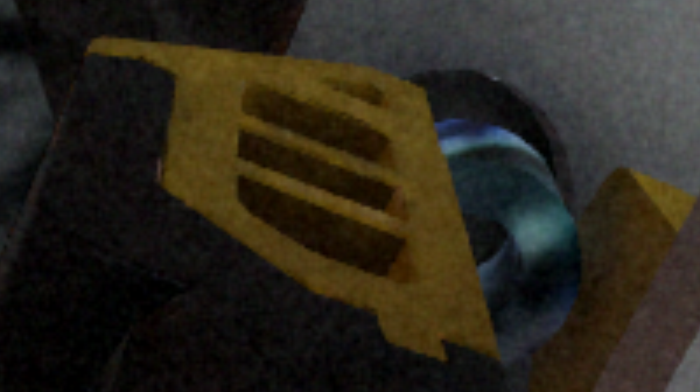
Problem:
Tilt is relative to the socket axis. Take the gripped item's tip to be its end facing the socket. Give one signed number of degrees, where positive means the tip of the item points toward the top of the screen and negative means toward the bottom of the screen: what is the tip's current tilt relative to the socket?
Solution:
10
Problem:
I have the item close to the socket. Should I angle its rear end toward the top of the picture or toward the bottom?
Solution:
Top
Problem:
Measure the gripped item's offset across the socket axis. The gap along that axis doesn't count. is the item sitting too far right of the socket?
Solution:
no
